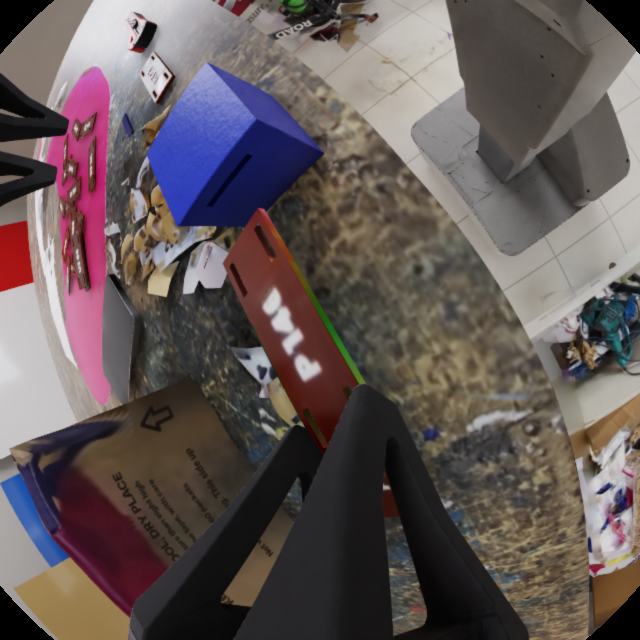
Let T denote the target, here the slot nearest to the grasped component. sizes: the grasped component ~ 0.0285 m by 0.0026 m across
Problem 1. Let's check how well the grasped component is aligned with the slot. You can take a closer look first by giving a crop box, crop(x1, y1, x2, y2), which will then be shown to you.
crop(90, 110, 440, 460)
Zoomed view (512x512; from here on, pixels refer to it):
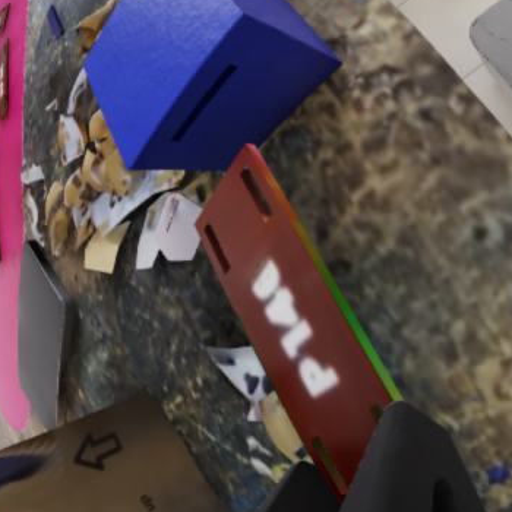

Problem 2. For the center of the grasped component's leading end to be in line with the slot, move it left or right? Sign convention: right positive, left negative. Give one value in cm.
+0.6

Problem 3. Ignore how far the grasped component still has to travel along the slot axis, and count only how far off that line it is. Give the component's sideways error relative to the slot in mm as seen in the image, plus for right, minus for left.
-6 mm

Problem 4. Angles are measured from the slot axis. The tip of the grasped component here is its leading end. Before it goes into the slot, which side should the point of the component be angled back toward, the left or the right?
It should be angled back toward the left.

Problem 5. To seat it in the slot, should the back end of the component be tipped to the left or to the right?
right

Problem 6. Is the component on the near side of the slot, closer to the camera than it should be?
Yes

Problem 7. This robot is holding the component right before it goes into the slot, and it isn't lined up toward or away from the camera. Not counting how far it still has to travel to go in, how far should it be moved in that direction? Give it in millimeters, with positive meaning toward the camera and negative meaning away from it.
-2 mm

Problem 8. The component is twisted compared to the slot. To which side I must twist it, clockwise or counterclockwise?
Clockwise

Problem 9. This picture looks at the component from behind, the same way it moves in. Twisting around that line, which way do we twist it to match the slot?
Clockwise.

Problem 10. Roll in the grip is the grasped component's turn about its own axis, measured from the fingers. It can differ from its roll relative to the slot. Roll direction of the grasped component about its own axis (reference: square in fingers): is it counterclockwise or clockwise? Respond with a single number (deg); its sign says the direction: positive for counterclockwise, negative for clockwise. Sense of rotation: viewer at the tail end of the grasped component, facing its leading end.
+7

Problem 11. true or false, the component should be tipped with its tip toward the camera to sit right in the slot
true

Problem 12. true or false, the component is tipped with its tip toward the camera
false

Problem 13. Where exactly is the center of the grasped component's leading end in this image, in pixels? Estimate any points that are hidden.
(221,186)

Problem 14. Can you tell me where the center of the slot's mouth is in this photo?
(201,105)

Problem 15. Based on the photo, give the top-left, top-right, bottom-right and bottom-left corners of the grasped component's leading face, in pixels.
(245,143), (254,144), (202,223), (193,224)

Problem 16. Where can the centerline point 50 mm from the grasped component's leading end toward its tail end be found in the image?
(318,370)

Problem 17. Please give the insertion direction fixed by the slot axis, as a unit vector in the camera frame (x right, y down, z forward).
[-0.53, -0.85, 0.07]

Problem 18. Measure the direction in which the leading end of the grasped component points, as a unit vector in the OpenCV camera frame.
[-0.48, -0.84, 0.23]

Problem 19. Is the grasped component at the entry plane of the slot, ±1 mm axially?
No

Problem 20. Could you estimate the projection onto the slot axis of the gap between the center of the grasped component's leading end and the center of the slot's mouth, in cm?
2.6 cm

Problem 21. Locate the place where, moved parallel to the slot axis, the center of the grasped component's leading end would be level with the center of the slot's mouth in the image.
(179,113)

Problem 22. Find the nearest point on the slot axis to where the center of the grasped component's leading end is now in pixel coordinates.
(245,176)

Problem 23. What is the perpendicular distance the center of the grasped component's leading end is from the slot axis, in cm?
0.7 cm
